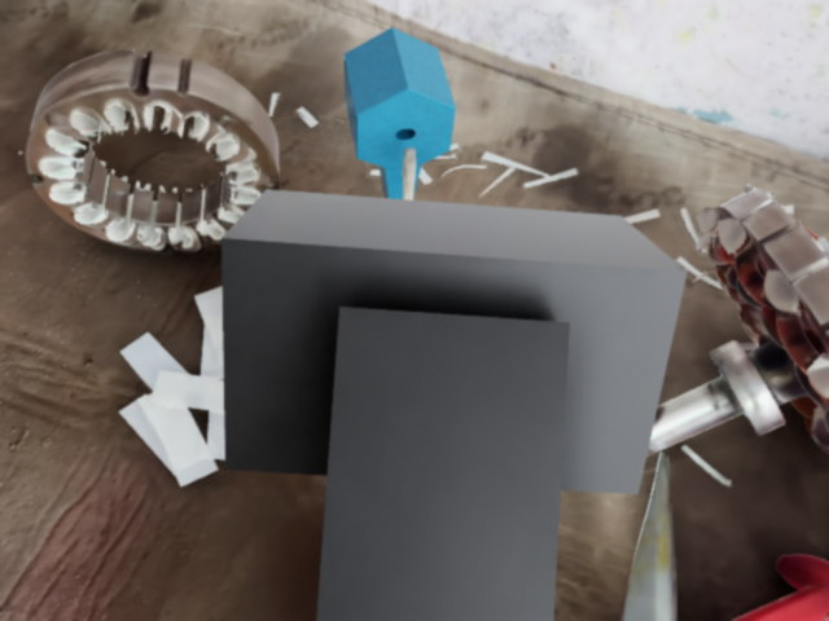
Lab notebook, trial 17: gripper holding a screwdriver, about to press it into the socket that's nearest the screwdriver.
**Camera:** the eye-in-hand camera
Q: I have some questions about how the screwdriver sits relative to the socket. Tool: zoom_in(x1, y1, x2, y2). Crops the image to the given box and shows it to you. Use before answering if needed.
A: zoom_in(340, 80, 470, 210)
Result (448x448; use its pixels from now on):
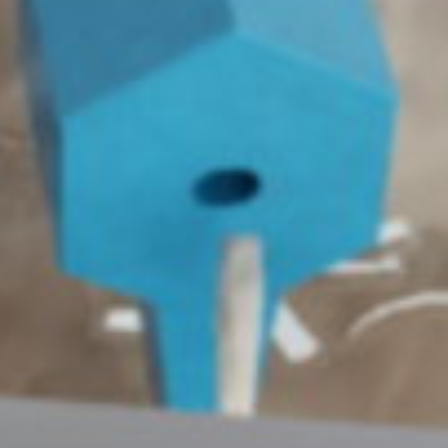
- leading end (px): (242, 236)
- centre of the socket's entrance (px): (226, 187)
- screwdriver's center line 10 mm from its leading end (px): (239, 308)
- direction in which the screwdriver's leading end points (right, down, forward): [0.03, -0.85, 0.52]
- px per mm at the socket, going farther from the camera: 6.9
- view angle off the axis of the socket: 44 degrees
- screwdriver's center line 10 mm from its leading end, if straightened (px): (259, 305)
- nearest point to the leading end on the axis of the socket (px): (241, 251)
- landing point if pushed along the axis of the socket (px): (226, 172)
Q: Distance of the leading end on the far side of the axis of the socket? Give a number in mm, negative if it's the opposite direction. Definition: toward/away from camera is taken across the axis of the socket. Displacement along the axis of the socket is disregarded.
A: -2.1
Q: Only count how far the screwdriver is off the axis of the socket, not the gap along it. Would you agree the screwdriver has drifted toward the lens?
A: Yes
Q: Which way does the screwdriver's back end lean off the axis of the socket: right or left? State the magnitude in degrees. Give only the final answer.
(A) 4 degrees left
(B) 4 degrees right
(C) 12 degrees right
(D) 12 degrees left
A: D
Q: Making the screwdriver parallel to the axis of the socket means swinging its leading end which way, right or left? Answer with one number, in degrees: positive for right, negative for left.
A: -12
